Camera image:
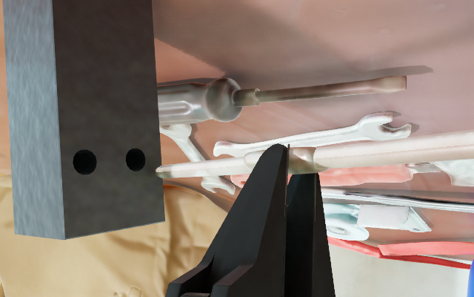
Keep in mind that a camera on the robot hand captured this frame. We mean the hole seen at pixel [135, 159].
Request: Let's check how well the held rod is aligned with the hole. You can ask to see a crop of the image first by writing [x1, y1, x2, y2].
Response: [100, 110, 240, 250]
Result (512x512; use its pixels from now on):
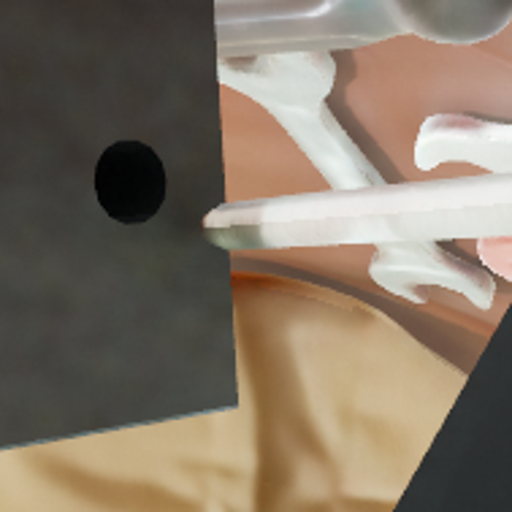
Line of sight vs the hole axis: 36°
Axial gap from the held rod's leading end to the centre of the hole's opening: 1 mm

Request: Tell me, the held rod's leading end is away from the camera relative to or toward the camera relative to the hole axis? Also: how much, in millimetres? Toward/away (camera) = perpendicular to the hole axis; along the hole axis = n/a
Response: Away, 8 mm
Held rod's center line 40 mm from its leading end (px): (441, 209)

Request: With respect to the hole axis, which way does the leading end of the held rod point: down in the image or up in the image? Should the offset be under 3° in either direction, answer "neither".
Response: neither

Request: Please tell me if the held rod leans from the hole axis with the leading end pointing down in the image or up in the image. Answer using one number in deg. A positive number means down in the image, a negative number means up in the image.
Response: +1
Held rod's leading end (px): (212, 227)
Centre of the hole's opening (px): (131, 181)

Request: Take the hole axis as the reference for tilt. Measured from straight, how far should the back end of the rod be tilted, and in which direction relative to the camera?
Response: 13°, away from the camera

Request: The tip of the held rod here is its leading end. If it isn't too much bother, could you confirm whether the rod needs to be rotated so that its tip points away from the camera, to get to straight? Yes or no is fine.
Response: No
